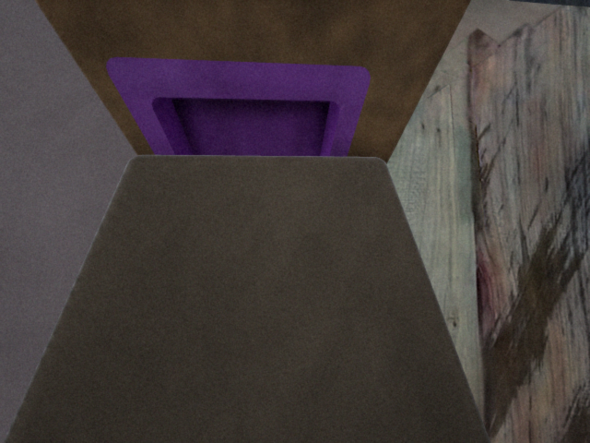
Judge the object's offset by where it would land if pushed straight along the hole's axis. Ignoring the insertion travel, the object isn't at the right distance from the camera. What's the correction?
Move it farther from the camera.
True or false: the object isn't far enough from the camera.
True
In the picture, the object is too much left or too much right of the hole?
Too much right
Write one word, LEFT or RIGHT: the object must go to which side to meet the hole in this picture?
LEFT
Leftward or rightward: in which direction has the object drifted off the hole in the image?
Rightward
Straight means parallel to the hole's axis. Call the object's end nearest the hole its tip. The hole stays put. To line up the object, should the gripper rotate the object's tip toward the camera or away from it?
Rotate the tip 5° away from the camera.
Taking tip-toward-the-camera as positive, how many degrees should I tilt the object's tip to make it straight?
-5 degrees
